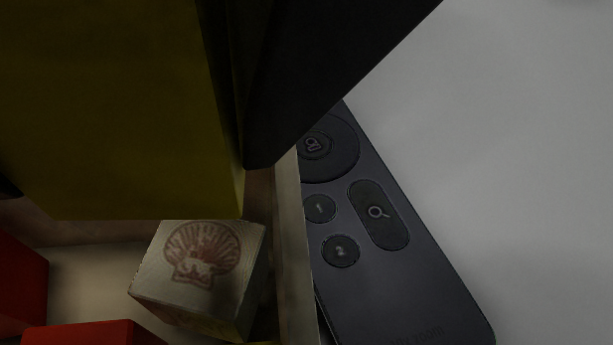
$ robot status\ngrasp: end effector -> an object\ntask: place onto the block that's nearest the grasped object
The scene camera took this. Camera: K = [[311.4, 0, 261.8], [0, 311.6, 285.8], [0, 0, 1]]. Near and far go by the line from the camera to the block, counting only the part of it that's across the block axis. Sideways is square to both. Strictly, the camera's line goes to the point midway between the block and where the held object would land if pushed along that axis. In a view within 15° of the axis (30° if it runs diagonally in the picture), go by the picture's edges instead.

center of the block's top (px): [198, 257]
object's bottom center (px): [161, 148]
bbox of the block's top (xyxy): [124, 202, 267, 323]
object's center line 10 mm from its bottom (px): [135, 90]
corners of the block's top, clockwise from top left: [168, 202], [267, 223], [234, 323], [124, 293]
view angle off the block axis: 31°
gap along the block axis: 34 mm
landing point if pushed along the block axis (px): [205, 249]
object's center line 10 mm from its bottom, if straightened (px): [136, 91]
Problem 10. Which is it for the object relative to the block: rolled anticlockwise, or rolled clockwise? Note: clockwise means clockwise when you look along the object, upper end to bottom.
anticlockwise
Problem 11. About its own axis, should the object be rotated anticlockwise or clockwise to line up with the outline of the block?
clockwise
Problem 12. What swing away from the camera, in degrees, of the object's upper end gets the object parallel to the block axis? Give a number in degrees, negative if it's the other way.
-1
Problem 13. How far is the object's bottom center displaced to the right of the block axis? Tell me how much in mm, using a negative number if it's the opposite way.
+3
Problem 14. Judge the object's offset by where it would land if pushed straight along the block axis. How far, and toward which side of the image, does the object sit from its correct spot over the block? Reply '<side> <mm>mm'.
right 3mm
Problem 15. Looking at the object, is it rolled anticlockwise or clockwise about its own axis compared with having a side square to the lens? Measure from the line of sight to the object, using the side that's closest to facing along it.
clockwise
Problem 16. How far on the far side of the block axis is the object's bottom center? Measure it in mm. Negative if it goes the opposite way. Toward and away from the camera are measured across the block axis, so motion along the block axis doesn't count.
+2
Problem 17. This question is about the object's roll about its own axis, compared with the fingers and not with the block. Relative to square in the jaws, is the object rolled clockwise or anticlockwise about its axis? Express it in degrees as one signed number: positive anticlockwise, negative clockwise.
-11
